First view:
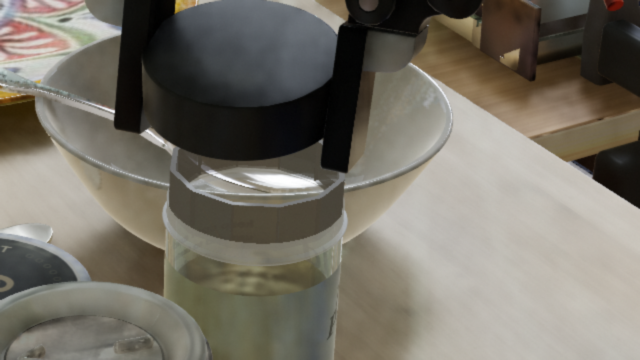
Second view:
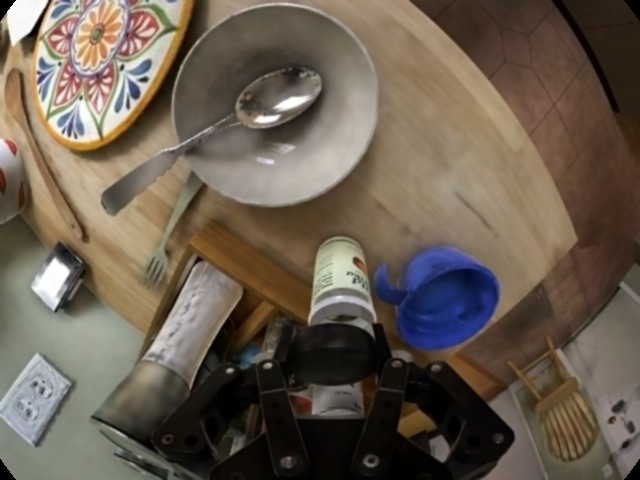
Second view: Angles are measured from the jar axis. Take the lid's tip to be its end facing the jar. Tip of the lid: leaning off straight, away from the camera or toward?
Toward
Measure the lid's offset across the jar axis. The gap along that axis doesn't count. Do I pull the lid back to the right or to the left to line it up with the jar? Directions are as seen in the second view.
right
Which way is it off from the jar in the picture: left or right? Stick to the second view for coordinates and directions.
Left
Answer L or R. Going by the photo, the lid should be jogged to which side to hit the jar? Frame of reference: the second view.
R
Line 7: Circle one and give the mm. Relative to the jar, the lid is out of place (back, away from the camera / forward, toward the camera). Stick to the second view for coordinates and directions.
Forward, toward the camera, 7 mm
